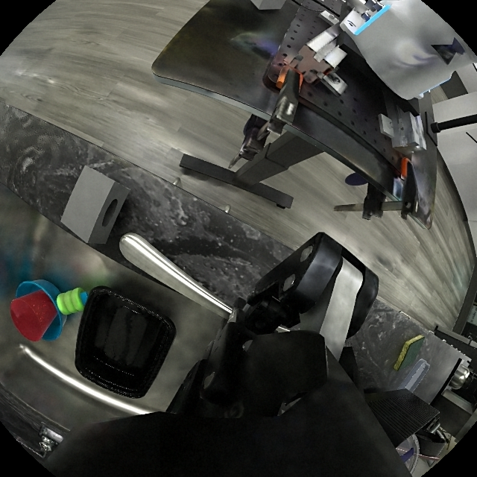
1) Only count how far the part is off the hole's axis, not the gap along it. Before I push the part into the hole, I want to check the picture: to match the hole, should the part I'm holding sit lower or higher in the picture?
higher
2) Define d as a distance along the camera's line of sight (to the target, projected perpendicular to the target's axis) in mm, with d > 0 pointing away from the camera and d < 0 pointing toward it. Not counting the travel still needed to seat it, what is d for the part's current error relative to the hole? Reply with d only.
11.4
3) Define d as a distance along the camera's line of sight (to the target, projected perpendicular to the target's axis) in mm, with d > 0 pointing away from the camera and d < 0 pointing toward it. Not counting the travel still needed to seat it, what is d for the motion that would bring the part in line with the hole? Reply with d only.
-11.4
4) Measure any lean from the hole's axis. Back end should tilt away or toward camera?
toward
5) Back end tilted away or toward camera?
away
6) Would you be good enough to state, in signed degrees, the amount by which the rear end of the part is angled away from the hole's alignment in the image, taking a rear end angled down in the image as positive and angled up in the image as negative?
+5°
